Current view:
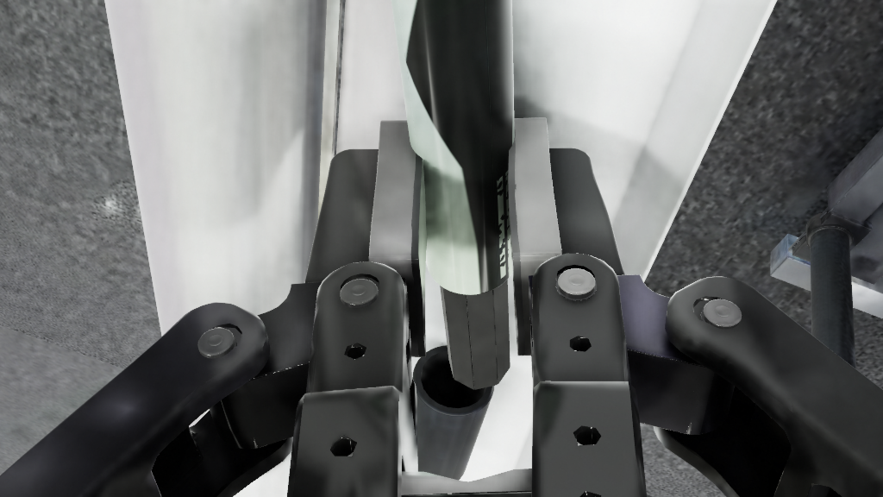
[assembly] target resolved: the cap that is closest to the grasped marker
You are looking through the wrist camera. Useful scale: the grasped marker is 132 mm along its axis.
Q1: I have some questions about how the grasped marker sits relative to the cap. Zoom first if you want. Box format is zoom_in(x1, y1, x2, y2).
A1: zoom_in(400, 180, 680, 460)
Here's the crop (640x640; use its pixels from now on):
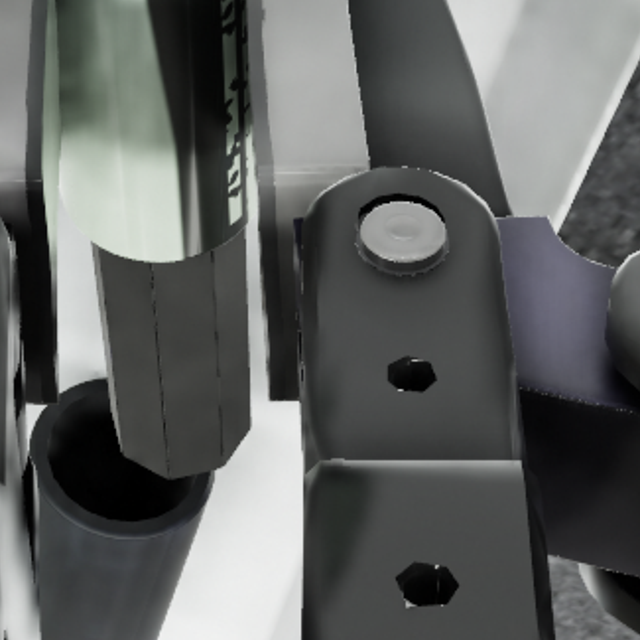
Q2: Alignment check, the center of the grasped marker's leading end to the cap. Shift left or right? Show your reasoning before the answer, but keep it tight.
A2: Leading end at (181, 418), cap at (123, 454)
Gap along the axis ≈ 6.5 mm
Pushed straight in, it lands at (170, 454)
Its miss has a component of 45.3 px right
Scale that way ≈ 10.05 px/mm
Offset = 45.3 / 10.05 = 4.5 mm
=> Left
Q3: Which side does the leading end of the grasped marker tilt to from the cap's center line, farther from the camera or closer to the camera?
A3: Farther
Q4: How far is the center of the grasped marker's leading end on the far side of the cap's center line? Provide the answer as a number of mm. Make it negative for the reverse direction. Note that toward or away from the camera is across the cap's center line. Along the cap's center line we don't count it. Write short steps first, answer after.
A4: Leading end at (181, 418), cap at (123, 454)
Gap along the axis ≈ 6.5 mm
Pushed straight in, it lands at (170, 454)
Its miss has a component of 13.0 px farther from the camera
Scale that way ≈ 8.47 px/mm
Offset = 13.0 / 8.47 = 1.5 mm
=> +1.5
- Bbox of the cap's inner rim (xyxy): [47, 389, 198, 521]
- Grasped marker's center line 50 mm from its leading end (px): (155, 77)
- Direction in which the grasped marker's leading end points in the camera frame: [0.07, 0.64, 0.77]
